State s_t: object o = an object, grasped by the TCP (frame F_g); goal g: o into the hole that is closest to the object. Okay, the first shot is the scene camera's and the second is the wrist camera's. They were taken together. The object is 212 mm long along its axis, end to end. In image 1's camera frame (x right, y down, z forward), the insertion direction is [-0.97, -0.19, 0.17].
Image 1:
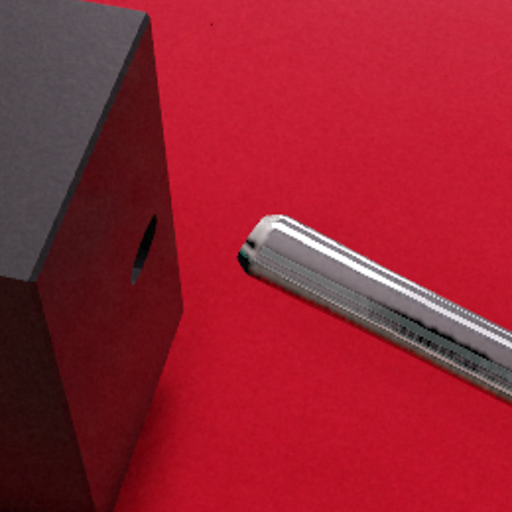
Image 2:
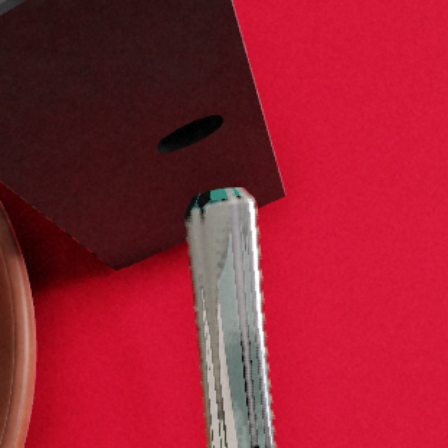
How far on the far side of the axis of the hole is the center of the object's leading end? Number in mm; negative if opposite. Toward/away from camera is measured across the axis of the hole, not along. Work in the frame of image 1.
-4.2
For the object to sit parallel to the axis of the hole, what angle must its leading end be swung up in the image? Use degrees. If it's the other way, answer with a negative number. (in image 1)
-16
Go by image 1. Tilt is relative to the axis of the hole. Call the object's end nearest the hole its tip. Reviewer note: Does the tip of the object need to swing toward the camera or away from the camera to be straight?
The tip needs to swing 5° toward the camera.
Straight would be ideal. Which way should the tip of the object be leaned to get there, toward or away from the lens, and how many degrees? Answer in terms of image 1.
Toward the lens, 5°
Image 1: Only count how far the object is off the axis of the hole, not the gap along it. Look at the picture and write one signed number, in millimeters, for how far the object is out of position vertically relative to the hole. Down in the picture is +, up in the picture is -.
-4.5 mm
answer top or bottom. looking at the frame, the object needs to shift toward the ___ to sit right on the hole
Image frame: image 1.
bottom
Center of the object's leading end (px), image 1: (251, 237)
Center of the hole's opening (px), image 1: (144, 248)
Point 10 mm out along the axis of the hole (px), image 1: (213, 263)
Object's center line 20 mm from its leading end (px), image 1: (383, 305)
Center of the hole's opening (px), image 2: (190, 134)
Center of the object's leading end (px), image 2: (219, 193)
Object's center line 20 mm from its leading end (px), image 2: (229, 330)
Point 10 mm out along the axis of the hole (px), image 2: (209, 186)
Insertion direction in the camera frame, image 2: [-0.31, -0.92, 0.24]
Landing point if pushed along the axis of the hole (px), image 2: (187, 108)
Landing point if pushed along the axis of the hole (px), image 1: (143, 215)
